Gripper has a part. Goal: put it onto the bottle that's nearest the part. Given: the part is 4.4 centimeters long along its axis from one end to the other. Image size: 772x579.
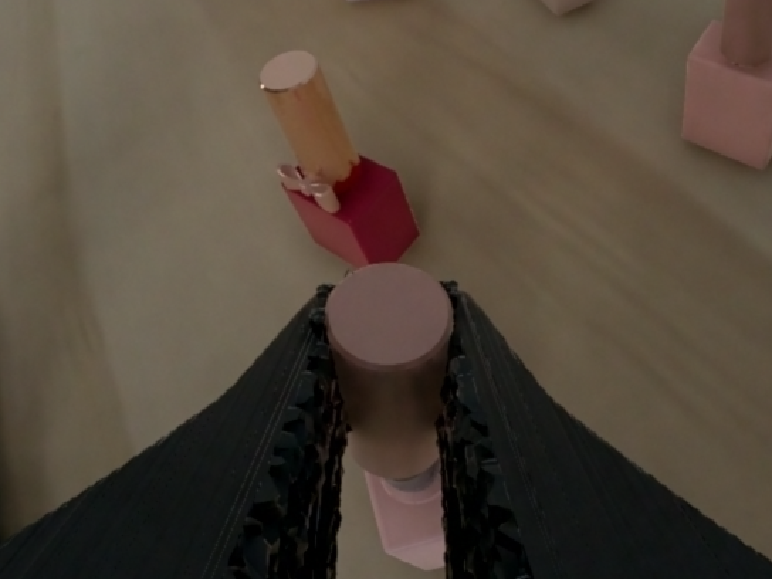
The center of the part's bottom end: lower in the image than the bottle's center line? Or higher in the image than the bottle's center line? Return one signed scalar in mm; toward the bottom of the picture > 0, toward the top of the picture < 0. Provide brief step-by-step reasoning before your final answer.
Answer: Leading end at (395, 433), bottle at (402, 457)
Gap along the axis ≈ 13.0 mm
Pushed straight on, it lands at (412, 453)
Its miss has a component of 4.0 px toward the top of the picture
Scale that way ≈ 4.79 px/mm
Offset = 4.0 / 4.79 = 0.8 mm
Final answer: -0.8
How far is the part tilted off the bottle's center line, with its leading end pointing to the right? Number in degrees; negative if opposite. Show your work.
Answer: Leading end at (395, 433)
30 mm back along its center line: (390, 362)
If it were straight, that would be at (340, 368)
The difference has a component of 48.2 px to the right
At about 7.11 px/mm, that's 48.2 / 7.11 = 6.8 mm
Its back end leans asin(6.8 / 30) = 13° that way, so its leading end points to the left
Final answer: -13
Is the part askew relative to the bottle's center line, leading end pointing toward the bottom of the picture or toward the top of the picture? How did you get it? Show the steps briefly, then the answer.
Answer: Leading end at (395, 433)
30 mm back along its center line: (390, 362)
If it were straight, that would be at (340, 368)
The difference has a component of 5.6 px toward the top of the picture
At about 6.53 px/mm, that's 5.6 / 6.53 = 0.9 mm
Its back end leans asin(0.9 / 30) = 2° that way, so its leading end points toward the bottom of the picture
Final answer: Down
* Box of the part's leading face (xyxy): [345, 390, 445, 479]
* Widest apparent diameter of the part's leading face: 100 px
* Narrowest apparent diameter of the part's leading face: 89 px
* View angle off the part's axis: 19°
